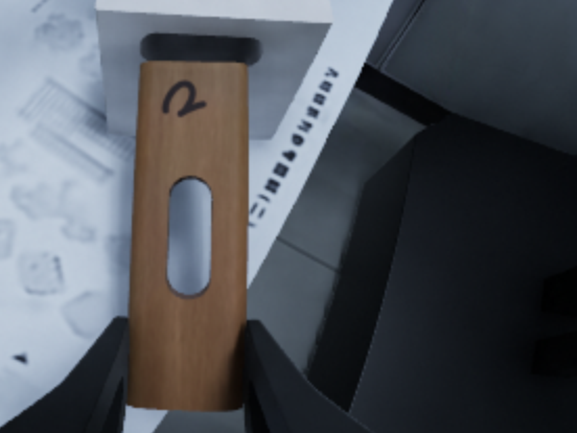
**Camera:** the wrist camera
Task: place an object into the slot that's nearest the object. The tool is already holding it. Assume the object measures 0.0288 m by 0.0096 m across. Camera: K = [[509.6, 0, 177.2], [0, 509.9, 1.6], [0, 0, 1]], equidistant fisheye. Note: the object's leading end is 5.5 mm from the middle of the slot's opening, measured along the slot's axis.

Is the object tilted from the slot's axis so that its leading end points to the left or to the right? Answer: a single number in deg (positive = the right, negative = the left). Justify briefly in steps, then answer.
Leading end at [193, 67]
50 mm back along its center line: [189, 259]
If it were straight, that would be at [192, 255]
The difference has a component of 4.1 px to the left
At about 4.3 px/mm, that's 4.1 / 4.3 = 1.0 mm
Its rear end leans asin(1.0 / 50) = 1° that way, so its leading end points to the right
Final answer: 1
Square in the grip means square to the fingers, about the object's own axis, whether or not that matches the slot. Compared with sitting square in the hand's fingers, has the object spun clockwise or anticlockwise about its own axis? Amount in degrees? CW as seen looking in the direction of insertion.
1° anticlockwise
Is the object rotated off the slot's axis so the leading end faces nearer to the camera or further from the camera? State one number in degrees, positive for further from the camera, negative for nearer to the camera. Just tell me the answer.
-15
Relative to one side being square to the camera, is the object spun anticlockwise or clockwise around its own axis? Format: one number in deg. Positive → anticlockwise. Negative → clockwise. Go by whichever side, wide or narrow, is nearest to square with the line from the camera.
1
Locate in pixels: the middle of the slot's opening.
[201, 51]
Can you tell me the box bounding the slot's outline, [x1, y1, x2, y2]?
[139, 33, 263, 67]
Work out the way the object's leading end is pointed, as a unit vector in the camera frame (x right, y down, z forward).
[0.03, -0.91, 0.42]
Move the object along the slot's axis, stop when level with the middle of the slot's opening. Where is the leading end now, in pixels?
[193, 50]
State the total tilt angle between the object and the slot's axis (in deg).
15
